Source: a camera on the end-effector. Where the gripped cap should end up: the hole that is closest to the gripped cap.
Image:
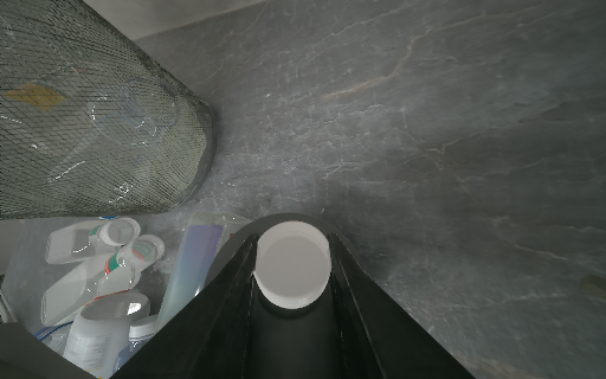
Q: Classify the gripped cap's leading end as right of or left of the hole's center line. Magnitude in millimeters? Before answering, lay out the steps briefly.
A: Leading end at x=293, y=266, hole at x=290, y=277
Gap along the axis ≈ 17.5 mm
Pushed straight in, it lands at x=291, y=277
Its miss has a component of 1.4 px right
Scale that way ≈ 1.6 px/mm
Offset = 1.4 / 1.6 = 0.9 mm
Answer: Right, 0.9 mm
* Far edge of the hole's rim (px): x=294, y=244
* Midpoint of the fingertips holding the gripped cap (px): x=293, y=241
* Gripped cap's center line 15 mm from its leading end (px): x=292, y=254
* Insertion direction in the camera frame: [-0.10, 0.70, 0.71]
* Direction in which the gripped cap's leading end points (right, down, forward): [-0.01, 0.69, 0.73]
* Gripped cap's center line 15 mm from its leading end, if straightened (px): x=295, y=254
